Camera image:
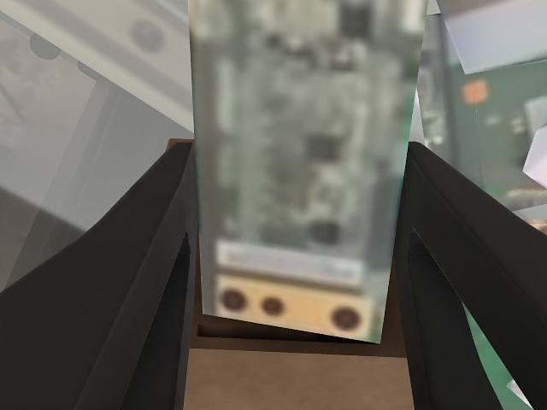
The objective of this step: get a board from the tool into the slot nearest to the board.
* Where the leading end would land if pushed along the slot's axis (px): (289, 334)
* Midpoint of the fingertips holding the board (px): (295, 171)
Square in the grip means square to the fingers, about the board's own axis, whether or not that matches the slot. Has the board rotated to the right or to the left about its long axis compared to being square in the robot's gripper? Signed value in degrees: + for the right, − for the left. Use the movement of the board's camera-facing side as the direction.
-14
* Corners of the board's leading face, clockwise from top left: (205, 307), (381, 337), (380, 344), (202, 313)
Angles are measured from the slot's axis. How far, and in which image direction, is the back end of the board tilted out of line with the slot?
2° to the left
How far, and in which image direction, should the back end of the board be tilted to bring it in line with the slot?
2° to the right
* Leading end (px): (290, 325)
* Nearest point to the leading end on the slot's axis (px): (289, 325)
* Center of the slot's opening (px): (288, 334)
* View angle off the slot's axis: 38°
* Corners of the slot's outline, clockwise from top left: (197, 324), (379, 332), (380, 344), (196, 336)
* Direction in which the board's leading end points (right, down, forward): [-0.02, 0.85, 0.52]
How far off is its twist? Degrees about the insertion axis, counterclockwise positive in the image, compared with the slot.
-12
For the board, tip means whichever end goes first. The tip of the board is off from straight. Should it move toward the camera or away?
away
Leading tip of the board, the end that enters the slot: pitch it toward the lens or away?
Away
